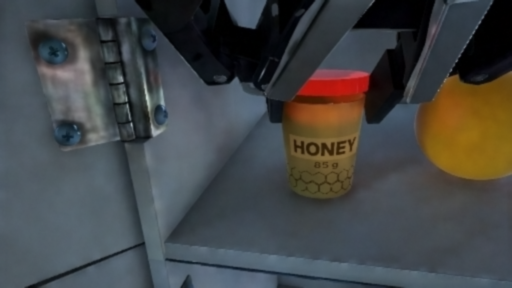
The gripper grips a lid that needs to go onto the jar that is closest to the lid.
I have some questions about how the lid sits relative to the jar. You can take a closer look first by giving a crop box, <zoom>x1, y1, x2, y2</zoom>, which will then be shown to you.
<zoom>270, 20, 420, 170</zoom>
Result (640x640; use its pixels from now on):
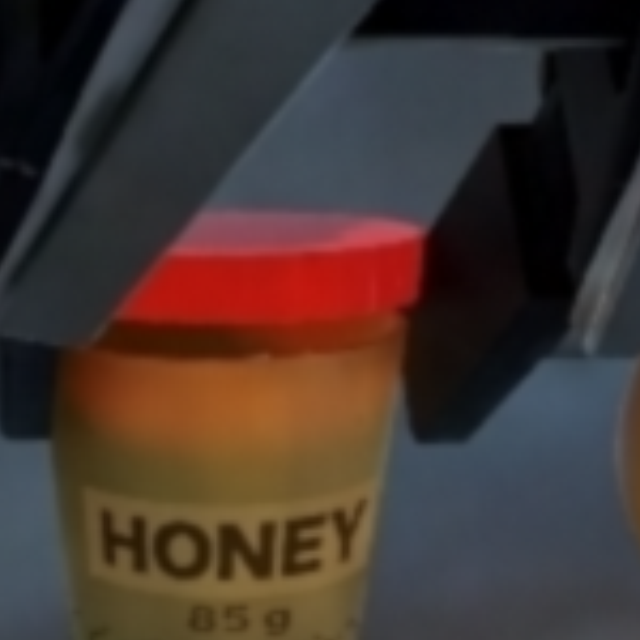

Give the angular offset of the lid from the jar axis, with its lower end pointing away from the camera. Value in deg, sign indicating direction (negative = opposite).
-2

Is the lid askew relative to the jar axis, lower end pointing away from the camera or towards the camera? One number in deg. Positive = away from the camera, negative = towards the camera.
-2

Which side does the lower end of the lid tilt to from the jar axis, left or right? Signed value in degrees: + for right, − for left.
-1

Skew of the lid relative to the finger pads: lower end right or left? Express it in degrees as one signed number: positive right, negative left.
+2

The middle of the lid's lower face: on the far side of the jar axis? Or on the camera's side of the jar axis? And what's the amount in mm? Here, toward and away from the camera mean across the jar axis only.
Can't tell exactly from this view: probably between 1.0 mm to the far side and 13.0 mm to the far side. I'd look again from closer, or from another side.

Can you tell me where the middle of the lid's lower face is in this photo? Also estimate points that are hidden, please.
(218, 290)

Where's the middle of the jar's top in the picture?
(217, 318)

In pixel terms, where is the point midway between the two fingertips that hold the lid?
(216, 377)

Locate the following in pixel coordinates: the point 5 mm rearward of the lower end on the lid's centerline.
(219, 251)

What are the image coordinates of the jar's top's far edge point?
(218, 286)

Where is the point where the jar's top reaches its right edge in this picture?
(408, 316)

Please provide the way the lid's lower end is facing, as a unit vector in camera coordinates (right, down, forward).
[0.03, 0.95, 0.32]

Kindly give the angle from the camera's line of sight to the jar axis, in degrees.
78°

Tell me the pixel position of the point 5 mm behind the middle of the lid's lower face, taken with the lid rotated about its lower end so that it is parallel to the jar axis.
(219, 252)

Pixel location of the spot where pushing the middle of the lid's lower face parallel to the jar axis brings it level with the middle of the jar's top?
(217, 307)
